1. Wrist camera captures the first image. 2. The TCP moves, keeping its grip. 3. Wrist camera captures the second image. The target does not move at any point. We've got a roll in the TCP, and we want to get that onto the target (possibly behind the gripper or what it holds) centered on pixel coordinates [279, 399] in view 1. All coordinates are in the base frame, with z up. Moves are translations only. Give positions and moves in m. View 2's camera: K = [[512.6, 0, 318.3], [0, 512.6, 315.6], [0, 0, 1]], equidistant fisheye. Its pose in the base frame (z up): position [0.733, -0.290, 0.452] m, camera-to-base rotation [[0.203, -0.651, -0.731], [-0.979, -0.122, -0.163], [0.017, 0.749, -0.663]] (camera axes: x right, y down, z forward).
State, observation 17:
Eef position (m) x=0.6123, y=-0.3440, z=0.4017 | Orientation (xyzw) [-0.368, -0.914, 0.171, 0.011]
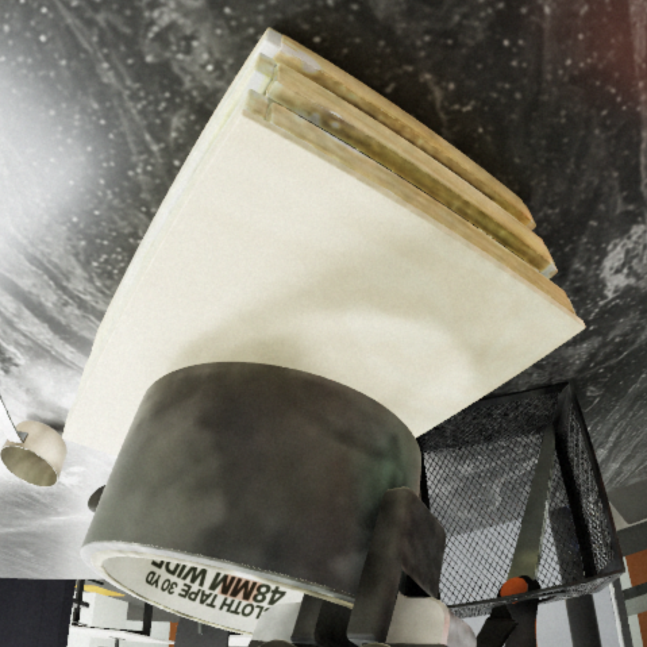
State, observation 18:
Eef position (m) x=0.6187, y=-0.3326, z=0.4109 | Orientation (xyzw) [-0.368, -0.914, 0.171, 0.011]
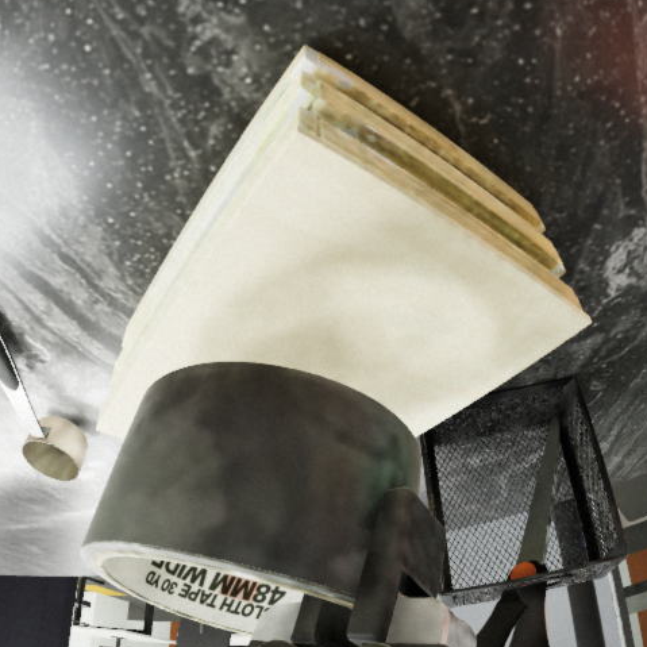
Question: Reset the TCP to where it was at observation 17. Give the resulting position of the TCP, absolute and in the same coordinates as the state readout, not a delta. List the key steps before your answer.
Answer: Now at x=0.6187, y=-0.3326, z=0.4109
Move by x=-0.0064, y=-0.0114, z=-0.0092
x: 0.6187 - 0.0064 = 0.6123
y: -0.3326 - 0.0114 = -0.3440
z: 0.4109 - 0.0092 = 0.4017
So: x=0.6123, y=-0.3440, z=0.4017
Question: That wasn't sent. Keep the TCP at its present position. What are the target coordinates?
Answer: x=0.6187, y=-0.3326, z=0.4109
